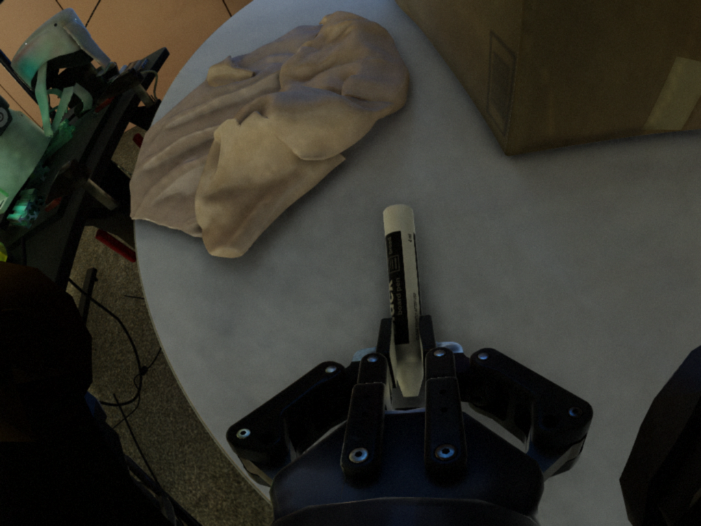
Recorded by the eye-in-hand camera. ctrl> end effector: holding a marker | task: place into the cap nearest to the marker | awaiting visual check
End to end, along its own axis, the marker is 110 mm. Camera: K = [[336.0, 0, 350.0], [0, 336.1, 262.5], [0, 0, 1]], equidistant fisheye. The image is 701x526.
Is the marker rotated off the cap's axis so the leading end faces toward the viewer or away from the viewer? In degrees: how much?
8 degrees away
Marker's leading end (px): (410, 396)
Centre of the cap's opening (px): (407, 408)
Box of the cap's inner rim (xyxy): [394, 407, 420, 409]
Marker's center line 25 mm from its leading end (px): (408, 351)
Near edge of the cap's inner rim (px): (407, 408)
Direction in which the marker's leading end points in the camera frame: [0.03, 0.95, -0.32]
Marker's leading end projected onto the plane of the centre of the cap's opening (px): (411, 408)
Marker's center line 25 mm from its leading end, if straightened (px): (408, 351)
